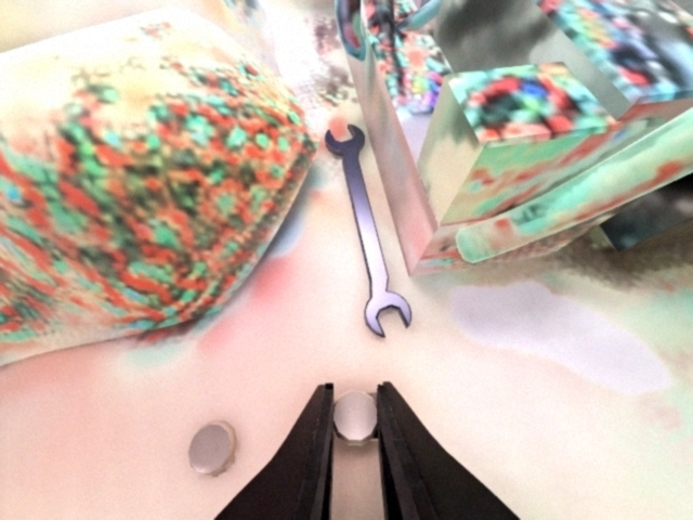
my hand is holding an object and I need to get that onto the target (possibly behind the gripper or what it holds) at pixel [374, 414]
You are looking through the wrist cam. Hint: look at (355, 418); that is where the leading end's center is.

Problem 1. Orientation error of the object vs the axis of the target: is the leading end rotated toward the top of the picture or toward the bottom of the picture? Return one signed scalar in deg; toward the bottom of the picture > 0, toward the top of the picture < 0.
22
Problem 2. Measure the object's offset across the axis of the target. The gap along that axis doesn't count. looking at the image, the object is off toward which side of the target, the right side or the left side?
the left side
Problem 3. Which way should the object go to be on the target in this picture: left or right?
right
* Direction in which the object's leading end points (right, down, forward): [0.01, 0.73, 0.68]
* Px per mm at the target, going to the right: 2.8
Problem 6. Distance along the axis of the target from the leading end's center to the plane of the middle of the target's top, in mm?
Can't tell exactly when looking along the axis: probably 3 to 15 mm. A look from the side would settle it.
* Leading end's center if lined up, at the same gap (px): (375, 416)
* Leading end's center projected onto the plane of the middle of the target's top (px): (354, 416)
